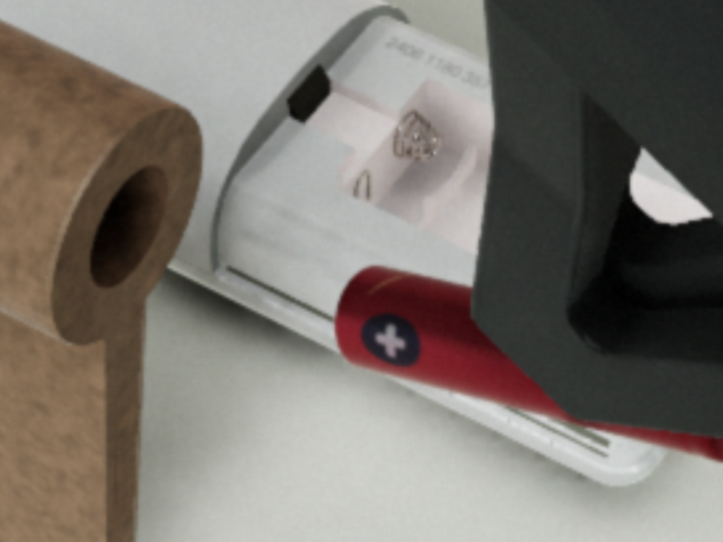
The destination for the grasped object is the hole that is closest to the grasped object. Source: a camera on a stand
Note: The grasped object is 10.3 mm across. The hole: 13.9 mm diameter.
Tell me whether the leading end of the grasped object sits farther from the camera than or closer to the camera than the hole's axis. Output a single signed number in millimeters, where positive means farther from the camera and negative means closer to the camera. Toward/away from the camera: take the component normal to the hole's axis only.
-8.2

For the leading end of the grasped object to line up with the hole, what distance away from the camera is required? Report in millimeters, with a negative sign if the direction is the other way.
8.2

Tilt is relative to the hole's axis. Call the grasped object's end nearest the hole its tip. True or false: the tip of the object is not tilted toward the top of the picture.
True

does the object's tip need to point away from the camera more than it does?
no

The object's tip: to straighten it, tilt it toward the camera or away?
Toward, by 19°.

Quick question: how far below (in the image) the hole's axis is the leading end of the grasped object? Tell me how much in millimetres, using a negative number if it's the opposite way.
-2.2

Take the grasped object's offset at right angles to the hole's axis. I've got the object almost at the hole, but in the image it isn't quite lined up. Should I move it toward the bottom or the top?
bottom
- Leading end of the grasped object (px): (356, 313)
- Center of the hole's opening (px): (129, 226)
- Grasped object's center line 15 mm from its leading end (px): (478, 343)
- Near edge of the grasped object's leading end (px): (325, 301)
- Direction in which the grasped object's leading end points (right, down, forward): [-0.79, -0.17, 0.59]
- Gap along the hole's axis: 29.4 mm
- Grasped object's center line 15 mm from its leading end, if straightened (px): (489, 378)
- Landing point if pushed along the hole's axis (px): (108, 192)
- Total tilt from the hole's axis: 21°
